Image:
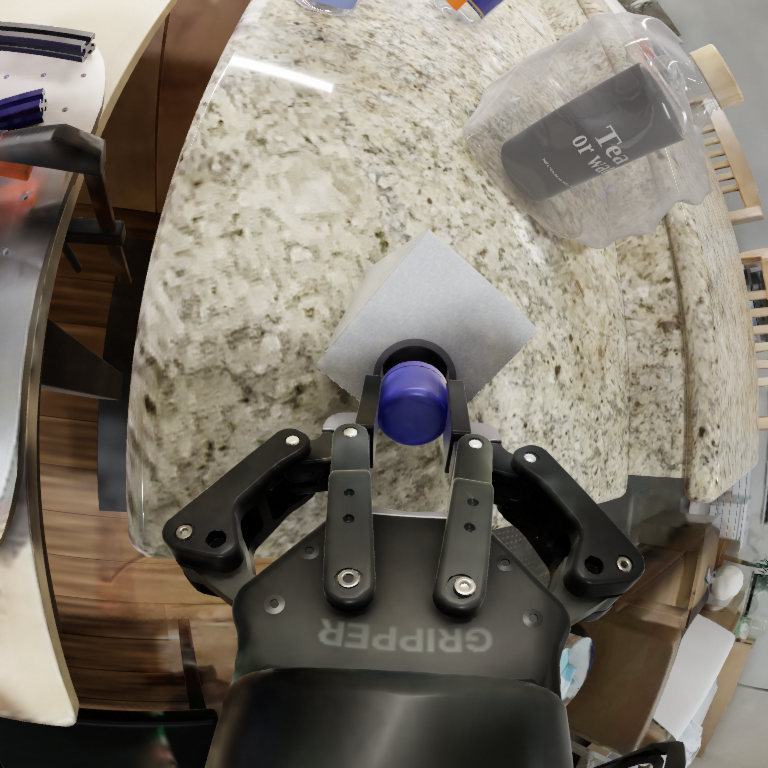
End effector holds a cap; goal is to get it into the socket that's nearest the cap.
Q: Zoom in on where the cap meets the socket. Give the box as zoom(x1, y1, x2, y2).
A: zoom(350, 300, 470, 420)
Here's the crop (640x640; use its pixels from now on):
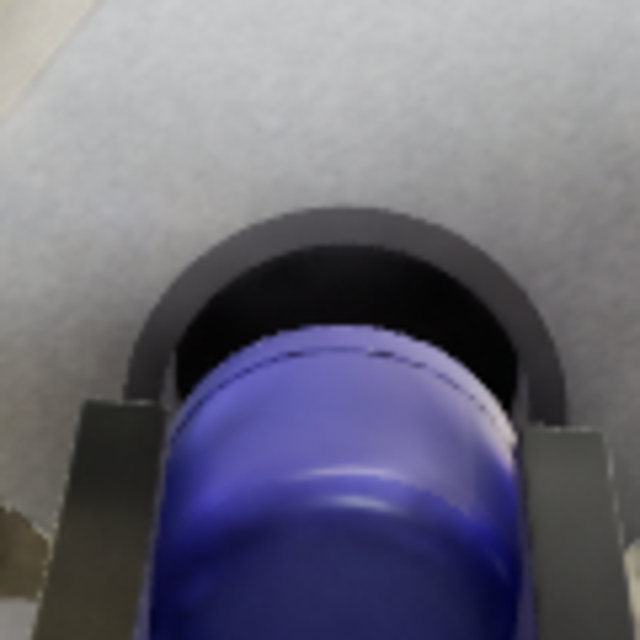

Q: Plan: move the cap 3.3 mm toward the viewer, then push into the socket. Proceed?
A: Not yet. Swing the cap's tail end 10° toward the viewer, pivoting on its leading end. Then make that move, and slide it straight in.
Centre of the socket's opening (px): [345, 421]
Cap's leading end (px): [341, 482]
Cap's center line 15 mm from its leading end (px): [337, 584]
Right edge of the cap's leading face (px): [521, 487]
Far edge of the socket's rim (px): [340, 588]
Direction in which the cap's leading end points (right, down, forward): [0.08, -0.52, 0.85]
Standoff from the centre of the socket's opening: 5.9 mm
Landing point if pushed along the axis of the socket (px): [342, 456]
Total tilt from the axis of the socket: 10°
